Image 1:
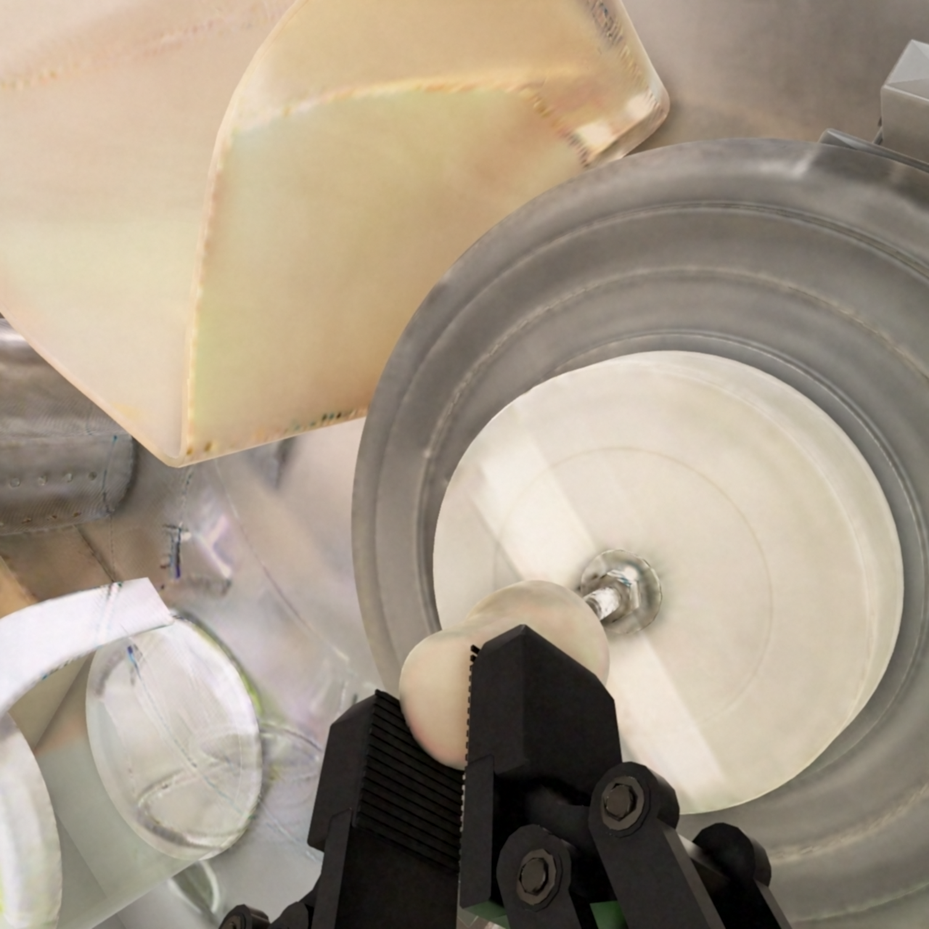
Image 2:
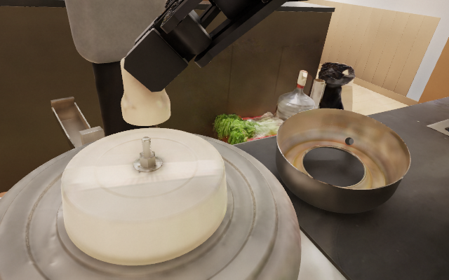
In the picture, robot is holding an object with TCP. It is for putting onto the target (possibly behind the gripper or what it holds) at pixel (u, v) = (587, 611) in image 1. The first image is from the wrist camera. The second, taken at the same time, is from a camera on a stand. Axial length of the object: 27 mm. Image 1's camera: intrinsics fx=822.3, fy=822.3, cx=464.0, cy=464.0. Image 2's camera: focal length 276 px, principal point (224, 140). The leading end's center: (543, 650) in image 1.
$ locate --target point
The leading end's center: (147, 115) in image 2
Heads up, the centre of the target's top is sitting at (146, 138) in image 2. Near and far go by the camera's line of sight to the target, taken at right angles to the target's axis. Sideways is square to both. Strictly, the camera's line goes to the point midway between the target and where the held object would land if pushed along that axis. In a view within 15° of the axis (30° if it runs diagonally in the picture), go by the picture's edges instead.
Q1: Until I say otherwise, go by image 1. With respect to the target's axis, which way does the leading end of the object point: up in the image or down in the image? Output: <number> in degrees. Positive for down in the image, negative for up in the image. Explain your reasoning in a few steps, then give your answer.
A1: Leading end at (543, 650)
20 mm back along its center line: (478, 688)
If it were straight, that would be at (479, 690)
The difference has a component of 2.3 px up in the image
At about 7.76 px/mm, that's 2.3 / 7.76 = 0.3 mm
Its back end leans asin(0.3 / 20) = 1° that way, so its leading end points down in the image
Final answer: 1
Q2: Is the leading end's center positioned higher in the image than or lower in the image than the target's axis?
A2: Lower
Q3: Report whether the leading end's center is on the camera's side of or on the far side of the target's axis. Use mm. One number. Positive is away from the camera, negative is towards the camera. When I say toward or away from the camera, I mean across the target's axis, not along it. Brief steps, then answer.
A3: Image 1: leading end at (543, 650), target at (587, 611)
Image 2: leading end at (147, 115), target at (146, 138)
Let g be the gap along the axis, d the offset away from image 1's camera, and s the offset downward in image 1
s ≈ 1.6 mm
In image 1 it looks 8.8 mm out along the axis: 0.44 g + 0.9 d - 0.01 s = 8.8
In image 2 it looks 10.7 mm out along the axis: 0.86 g - 0.51 d - 0.02 s = 10.7
Solving: g = 14.2 mm, d = 2.9 mm
Final answer: 2.9
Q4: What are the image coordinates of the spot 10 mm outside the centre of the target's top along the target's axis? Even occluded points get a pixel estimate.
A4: (562, 626)
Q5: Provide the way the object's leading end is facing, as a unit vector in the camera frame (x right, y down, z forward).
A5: [0.51, -0.06, 0.86]
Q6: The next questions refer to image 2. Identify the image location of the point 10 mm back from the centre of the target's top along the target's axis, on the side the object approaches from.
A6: (144, 120)
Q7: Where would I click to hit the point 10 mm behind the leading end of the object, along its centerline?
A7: (145, 96)
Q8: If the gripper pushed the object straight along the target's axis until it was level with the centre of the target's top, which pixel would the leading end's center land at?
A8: (149, 140)
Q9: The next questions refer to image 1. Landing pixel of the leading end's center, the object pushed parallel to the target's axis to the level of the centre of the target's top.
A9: (579, 627)
